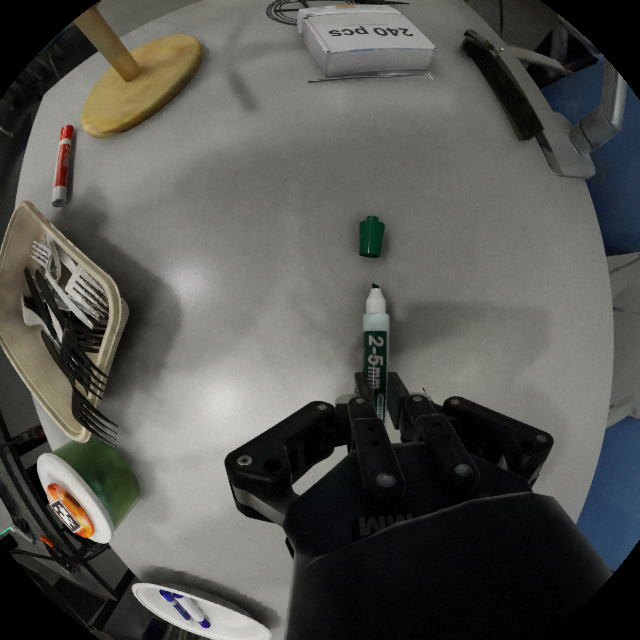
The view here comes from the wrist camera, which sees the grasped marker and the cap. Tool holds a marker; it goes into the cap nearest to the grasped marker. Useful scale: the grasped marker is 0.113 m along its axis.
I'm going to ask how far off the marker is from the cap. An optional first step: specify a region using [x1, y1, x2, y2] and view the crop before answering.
[330, 230, 430, 330]
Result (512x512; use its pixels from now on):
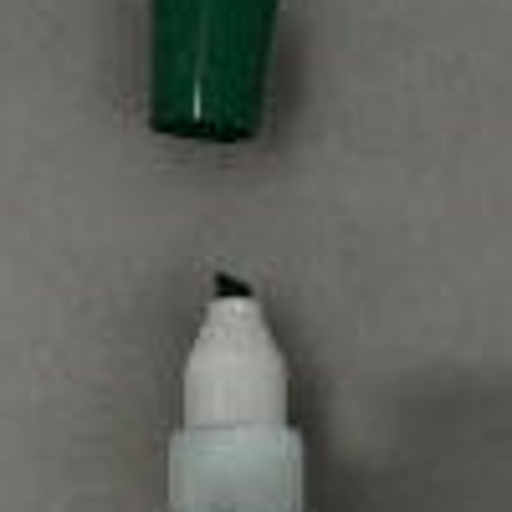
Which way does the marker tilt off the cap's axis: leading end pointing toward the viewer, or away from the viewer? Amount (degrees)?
10.3° away
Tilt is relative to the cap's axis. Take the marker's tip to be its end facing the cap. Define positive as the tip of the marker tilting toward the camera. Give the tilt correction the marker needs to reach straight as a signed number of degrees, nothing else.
10.3
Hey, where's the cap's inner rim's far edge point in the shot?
(204, 140)
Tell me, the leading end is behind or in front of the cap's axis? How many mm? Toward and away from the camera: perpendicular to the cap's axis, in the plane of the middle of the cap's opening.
Can't tell exactly from this view: probably between 12.0 mm in front and 3.0 mm behind. A closer look or another angle would help.
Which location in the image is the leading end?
(226, 270)
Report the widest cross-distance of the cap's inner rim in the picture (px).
99
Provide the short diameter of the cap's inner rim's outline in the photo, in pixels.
20
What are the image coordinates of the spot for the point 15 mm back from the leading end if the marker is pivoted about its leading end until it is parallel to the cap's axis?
(216, 383)
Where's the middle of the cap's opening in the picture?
(205, 131)
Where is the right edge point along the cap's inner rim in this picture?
(254, 135)
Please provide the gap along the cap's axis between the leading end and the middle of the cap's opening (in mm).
19.0
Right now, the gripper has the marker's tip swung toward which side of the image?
Left
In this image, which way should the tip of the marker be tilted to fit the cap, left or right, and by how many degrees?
Right, 5.8 degrees
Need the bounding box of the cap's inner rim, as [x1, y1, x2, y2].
[156, 120, 254, 141]
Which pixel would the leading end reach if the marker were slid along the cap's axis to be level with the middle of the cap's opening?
(237, 130)
